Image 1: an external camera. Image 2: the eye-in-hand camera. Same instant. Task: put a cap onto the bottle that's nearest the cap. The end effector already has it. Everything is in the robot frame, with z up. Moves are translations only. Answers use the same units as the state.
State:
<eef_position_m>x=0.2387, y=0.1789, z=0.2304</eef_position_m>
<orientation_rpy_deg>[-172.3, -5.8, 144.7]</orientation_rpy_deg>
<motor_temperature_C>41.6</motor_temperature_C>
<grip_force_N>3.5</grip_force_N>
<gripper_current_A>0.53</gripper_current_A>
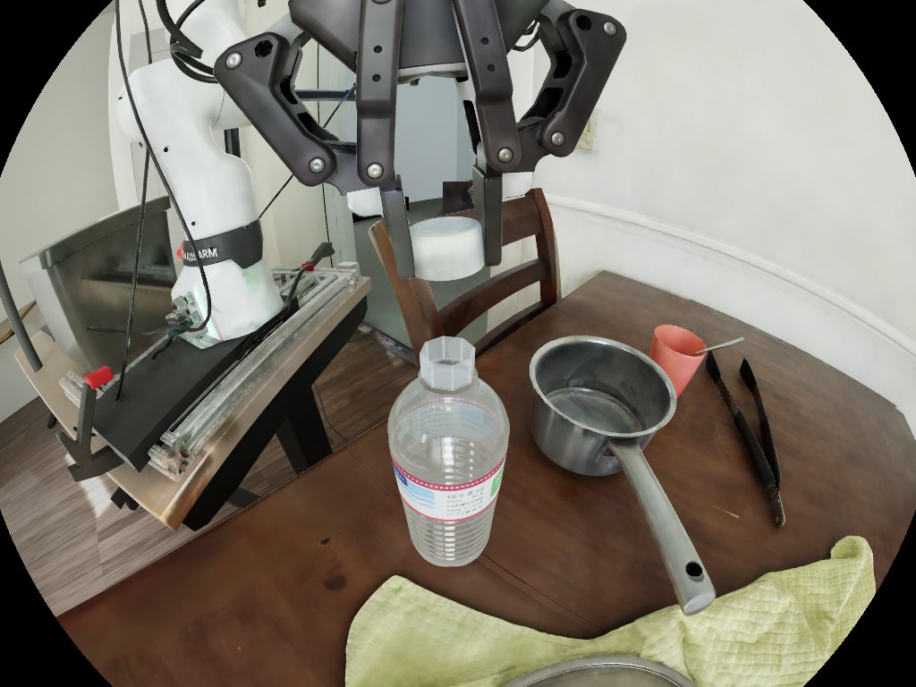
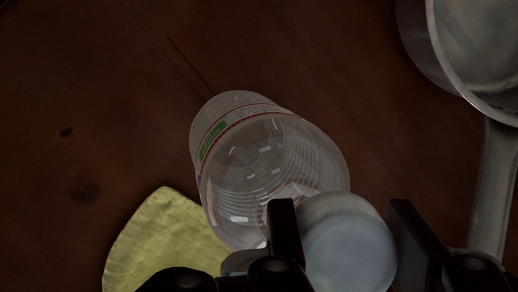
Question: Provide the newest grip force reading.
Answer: 3.5 N
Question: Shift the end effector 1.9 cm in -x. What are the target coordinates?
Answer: x=0.2197, y=0.1789, z=0.2304
